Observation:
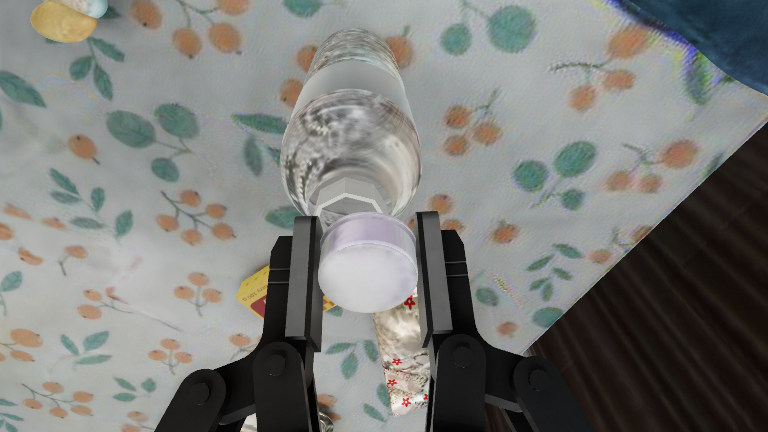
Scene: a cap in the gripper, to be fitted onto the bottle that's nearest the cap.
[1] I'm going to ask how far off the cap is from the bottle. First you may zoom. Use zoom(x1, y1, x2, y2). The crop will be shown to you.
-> zoom(270, 150, 470, 350)
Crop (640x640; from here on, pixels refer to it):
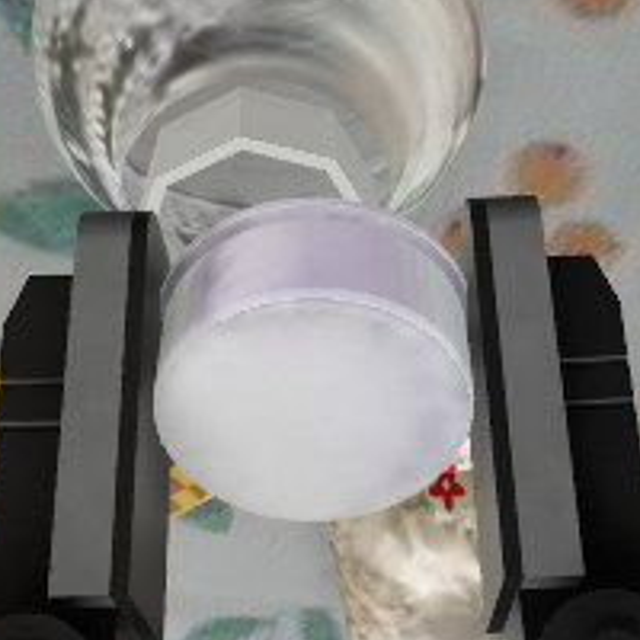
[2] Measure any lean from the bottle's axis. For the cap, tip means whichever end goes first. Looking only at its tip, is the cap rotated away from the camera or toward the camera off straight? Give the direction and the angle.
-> Toward the camera, 5°
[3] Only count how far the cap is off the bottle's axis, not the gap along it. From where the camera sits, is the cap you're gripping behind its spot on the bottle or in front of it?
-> Behind
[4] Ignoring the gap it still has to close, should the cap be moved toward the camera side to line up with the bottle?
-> Yes
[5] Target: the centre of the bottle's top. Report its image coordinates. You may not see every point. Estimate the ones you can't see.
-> (256,245)
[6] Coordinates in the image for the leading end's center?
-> (315,321)
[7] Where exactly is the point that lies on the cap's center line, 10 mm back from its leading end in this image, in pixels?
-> (315,391)
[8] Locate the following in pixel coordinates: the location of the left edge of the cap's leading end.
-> (157,320)
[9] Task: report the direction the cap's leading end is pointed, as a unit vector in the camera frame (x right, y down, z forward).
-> [-0.03, -0.60, 0.80]
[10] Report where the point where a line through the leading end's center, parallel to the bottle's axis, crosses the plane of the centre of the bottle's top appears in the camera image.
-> (313,272)
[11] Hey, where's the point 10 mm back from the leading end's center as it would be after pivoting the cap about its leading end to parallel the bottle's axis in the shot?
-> (317,384)
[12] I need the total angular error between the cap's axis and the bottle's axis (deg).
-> 5 degrees
